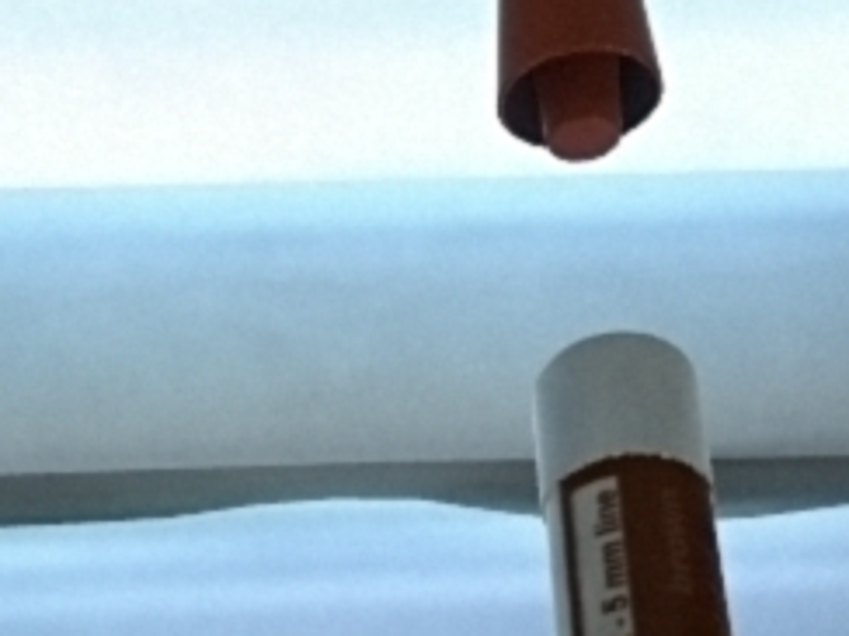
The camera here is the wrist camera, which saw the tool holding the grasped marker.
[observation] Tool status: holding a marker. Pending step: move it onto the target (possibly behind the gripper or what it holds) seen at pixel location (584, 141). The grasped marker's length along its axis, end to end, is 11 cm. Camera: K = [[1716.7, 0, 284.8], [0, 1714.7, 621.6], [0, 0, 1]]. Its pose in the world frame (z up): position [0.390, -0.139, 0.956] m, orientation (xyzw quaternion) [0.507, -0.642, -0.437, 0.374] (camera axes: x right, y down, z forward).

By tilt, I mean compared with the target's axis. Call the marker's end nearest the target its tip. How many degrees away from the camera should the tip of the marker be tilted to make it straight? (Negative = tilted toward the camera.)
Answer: -14°
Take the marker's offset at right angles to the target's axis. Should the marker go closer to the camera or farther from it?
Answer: Closer
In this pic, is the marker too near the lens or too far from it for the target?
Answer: Too far
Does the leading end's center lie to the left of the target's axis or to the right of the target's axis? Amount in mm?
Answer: 0 mm
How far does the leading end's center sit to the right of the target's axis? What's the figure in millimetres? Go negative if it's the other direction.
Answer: 0
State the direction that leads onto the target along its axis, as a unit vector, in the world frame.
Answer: [0.00, 0.00, -1.00]
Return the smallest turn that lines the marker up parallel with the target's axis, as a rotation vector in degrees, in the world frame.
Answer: [0, -14, 0]
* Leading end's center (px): (613, 384)
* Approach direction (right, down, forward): [-0.04, -0.94, 0.34]
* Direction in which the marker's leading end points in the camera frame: [0.01, -0.83, 0.55]
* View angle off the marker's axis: 49°
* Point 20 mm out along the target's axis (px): (602, 297)
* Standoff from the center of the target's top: 29 mm
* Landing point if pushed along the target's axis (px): (587, 159)
